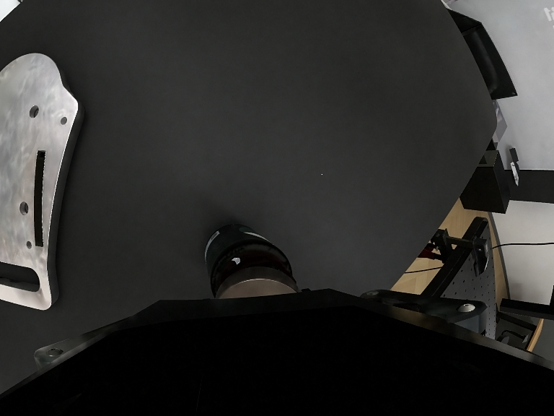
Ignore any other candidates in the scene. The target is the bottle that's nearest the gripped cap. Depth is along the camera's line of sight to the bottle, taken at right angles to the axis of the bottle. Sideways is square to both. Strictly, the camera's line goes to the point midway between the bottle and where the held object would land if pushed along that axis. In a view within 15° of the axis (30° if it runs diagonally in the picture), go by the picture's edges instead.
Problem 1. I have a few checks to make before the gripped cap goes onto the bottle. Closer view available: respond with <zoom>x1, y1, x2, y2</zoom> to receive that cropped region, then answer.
<zoom>180, 220, 330, 370</zoom>
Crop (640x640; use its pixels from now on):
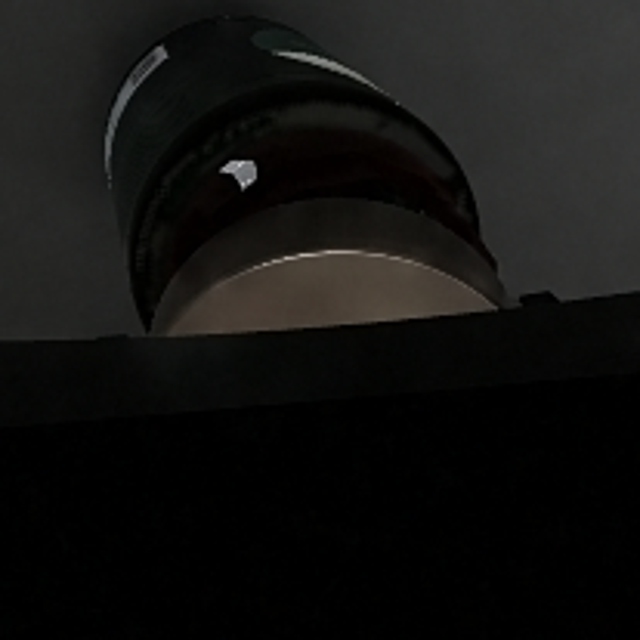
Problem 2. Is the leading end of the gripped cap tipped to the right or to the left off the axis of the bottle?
Right
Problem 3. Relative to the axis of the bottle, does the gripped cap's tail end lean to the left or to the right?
Left
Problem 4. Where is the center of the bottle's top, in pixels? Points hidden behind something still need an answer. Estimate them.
[355, 327]
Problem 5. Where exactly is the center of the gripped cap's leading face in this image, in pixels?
[335, 368]
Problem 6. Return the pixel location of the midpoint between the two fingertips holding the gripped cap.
[337, 383]
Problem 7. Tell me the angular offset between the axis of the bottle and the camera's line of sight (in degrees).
30
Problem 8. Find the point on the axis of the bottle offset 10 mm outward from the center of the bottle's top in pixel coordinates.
[374, 355]
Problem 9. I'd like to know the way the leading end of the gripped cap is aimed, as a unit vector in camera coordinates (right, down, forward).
[-0.11, -0.13, 0.99]
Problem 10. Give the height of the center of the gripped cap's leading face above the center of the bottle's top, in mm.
8
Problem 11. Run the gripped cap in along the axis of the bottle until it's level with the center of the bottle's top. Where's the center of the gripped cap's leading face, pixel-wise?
[321, 345]
